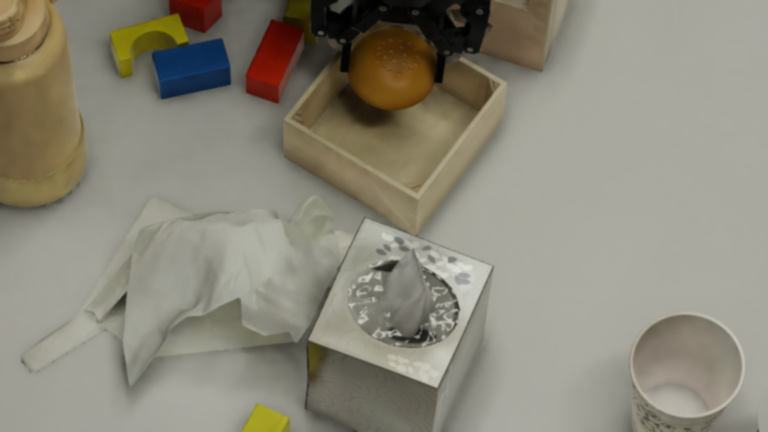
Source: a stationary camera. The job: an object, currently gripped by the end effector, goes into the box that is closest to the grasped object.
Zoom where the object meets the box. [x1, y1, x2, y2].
[210, 0, 590, 380]
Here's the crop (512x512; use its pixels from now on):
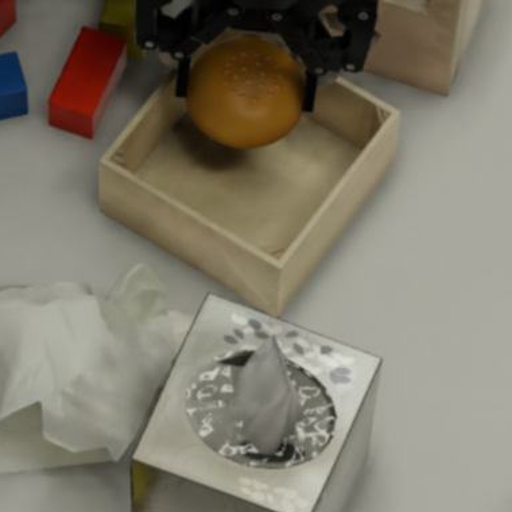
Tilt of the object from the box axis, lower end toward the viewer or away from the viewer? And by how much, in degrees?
3 degrees away
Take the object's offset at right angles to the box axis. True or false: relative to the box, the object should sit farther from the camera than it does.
False
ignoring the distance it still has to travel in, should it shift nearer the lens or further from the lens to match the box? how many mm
nearer the lens, 24.2 mm
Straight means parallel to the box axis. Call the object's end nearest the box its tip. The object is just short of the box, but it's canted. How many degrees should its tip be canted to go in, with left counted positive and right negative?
-3°
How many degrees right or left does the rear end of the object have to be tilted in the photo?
3° left.
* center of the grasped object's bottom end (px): (244, 94)
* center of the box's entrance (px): (251, 136)
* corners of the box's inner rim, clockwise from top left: (224, 17), (390, 114), (279, 259), (111, 158)
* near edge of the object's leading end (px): (242, 149)
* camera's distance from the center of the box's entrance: 222.2 cm
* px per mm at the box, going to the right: 1.7
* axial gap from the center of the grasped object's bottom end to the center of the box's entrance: 7.5 mm
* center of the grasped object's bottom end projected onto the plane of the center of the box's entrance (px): (244, 101)
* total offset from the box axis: 24.8 mm
